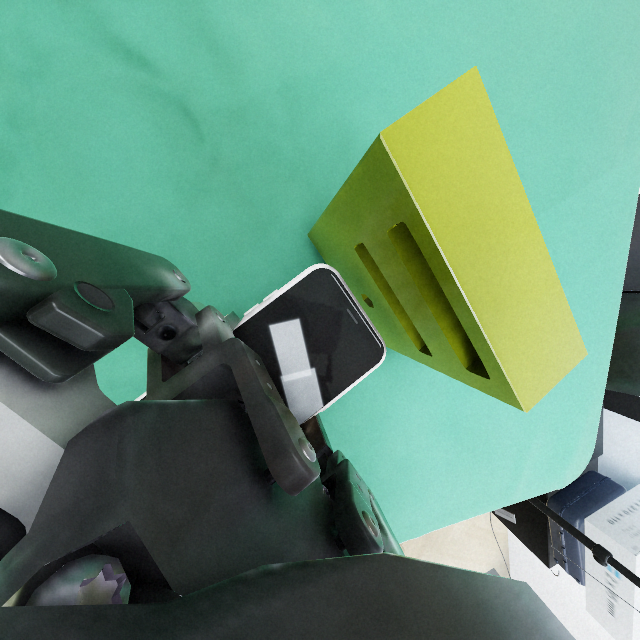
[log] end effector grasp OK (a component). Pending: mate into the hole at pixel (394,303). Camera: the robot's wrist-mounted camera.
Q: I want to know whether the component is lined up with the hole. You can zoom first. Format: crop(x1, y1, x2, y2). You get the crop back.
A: crop(250, 170, 500, 420)
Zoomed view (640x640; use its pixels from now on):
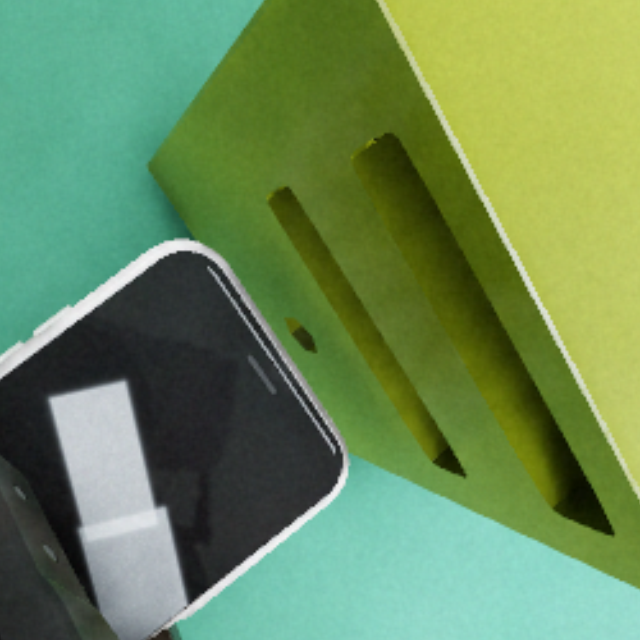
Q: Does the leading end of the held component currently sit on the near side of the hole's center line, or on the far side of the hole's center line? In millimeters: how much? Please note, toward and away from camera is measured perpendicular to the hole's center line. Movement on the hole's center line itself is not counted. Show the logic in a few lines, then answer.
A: Leading end at (282, 351), hole at (368, 341)
Gap along the axis ≈ 13.1 mm
Pushed straight in, it lands at (323, 317)
Its miss has a component of 18.4 px to the far side
Scale that way ≈ 1.71 px/mm
Offset = 18.4 / 1.71 = 10.8 mm
Answer: 10.8 mm to the far side
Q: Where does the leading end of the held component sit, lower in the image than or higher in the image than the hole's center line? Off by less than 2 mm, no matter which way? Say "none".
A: higher
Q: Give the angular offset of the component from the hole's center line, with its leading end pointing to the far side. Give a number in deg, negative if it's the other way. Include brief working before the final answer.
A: If it were straight, the component would be seen about 74° from end-on
It's seen about 77° from end-on
Its tail end leans 77 - 74 = 3° to the far side, so its leading end points to the near side
Answer: -3
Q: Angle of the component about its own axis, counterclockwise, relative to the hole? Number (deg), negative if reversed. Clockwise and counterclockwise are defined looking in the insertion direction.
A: 0
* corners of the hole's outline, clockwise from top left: (261, 196), (288, 183), (471, 480), (431, 464)
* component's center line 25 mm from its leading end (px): (198, 414)
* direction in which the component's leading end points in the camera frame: [0.79, -0.60, 0.06]
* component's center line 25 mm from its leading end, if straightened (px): (200, 416)
